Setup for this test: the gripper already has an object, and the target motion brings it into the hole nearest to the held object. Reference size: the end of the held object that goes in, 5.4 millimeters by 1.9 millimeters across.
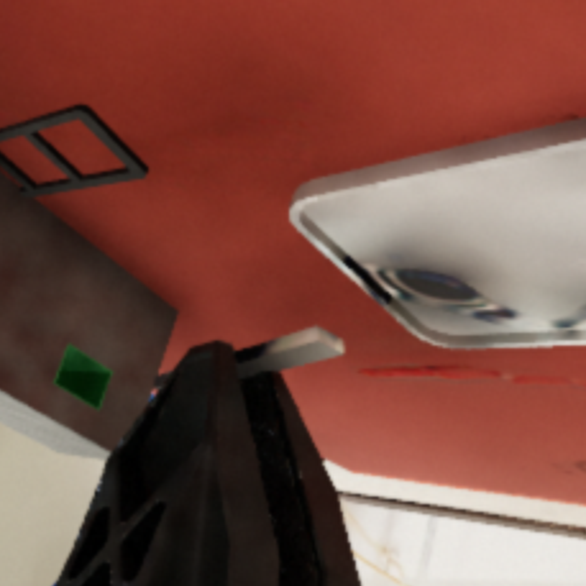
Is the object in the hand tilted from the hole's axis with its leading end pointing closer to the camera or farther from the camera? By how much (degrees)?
Farther, 3°
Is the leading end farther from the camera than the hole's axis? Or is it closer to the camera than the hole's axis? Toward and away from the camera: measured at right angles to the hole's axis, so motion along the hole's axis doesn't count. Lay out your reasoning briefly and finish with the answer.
Leading end at (160, 389), hole at (84, 377)
Gap along the axis ≈ 13.0 mm
Pushed straight in, it lands at (101, 385)
Its miss has a component of 18.1 px farther from the camera
Scale that way ≈ 4.64 px/mm
Offset = 18.1 / 4.64 = 3.9 mm
Answer: Farther
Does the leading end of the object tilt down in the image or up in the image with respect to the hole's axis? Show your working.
Leading end at (160, 389)
30 mm back along its center line: (326, 343)
If it were straight, that would be at (338, 399)
The difference has a component of 55.4 px up in the image
At about 8.09 px/mm, that's 55.4 / 8.09 = 6.8 mm
Its rear end leans asin(6.8 / 30) = 13° that way, so its leading end points down in the image
Answer: Down
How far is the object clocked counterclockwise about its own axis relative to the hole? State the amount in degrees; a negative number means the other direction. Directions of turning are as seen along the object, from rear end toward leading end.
9
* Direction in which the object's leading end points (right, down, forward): [-0.67, 0.29, 0.68]
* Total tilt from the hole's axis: 14°
